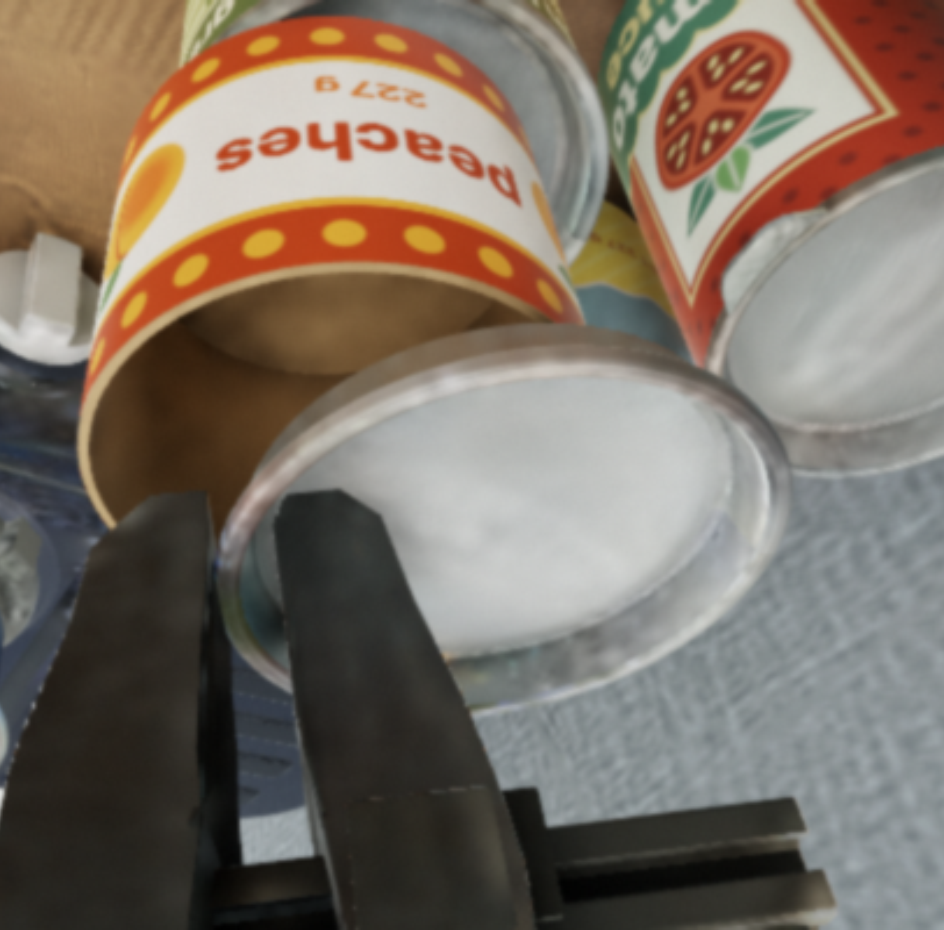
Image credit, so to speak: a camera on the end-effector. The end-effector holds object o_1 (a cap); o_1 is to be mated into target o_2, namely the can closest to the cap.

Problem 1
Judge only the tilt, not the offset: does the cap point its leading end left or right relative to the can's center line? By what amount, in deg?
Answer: 4° left
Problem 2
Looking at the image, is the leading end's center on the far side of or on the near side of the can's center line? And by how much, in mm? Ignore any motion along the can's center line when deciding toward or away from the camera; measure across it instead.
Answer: 1.8 mm to the far side
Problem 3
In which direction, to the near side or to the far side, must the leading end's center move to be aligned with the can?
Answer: near side
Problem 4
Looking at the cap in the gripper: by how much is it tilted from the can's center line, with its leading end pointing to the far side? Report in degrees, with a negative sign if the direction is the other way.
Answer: +1
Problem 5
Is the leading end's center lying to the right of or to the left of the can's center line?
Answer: right
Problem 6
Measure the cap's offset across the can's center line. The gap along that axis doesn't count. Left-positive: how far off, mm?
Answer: -16.5 mm
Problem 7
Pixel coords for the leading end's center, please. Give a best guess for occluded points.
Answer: [492, 513]
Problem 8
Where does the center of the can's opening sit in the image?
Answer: [351, 468]
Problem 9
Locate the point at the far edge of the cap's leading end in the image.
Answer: [499, 643]
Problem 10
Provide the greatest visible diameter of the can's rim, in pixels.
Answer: 513
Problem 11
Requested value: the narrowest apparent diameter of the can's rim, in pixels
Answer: 338
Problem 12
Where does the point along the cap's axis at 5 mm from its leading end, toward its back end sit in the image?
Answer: [501, 546]
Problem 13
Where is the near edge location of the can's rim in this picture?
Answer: [309, 268]
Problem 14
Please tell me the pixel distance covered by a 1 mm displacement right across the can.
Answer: 8.0
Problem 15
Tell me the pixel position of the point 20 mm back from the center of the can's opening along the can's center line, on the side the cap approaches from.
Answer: [361, 603]
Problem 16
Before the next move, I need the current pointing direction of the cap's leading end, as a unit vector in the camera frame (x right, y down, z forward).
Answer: [-0.16, -0.74, 0.66]
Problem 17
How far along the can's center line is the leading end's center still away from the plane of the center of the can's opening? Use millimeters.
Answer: 8.5 mm
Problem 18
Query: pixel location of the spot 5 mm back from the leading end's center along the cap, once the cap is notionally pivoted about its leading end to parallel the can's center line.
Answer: [498, 547]
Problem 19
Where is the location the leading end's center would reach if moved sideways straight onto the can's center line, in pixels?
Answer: [355, 522]
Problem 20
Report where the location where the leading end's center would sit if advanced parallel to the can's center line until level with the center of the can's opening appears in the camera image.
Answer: [482, 460]
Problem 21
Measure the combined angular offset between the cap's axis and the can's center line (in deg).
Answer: 4
